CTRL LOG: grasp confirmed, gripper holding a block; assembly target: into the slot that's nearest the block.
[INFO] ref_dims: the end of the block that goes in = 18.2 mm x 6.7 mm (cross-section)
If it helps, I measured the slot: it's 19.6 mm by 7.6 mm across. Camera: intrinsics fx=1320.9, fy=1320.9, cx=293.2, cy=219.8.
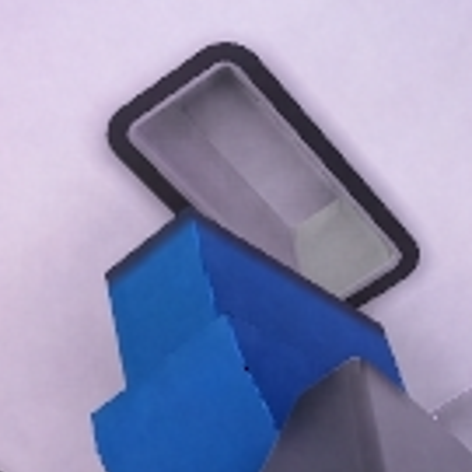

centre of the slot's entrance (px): [270, 199]
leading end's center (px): [251, 301]
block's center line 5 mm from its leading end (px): [270, 366]
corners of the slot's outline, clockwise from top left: [131, 132], [226, 64], [397, 259], [309, 316]
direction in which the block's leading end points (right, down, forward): [-0.23, -0.71, 0.66]
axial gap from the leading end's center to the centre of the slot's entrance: 10.0 mm
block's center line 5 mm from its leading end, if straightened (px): [260, 355]
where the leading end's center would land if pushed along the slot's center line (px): [237, 208]
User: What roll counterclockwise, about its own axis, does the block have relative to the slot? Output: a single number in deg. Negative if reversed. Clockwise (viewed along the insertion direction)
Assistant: 7
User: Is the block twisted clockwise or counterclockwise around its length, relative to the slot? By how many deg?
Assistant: counterclockwise, 7 degrees
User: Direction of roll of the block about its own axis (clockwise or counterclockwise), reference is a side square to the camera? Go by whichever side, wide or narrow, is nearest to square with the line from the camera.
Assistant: counterclockwise
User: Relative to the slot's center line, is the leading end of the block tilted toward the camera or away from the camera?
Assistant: toward
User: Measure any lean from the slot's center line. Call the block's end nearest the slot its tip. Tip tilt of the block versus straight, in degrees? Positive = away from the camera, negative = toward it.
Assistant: -13°
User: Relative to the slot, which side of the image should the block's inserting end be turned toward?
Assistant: Right
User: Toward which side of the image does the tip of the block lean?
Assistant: Left
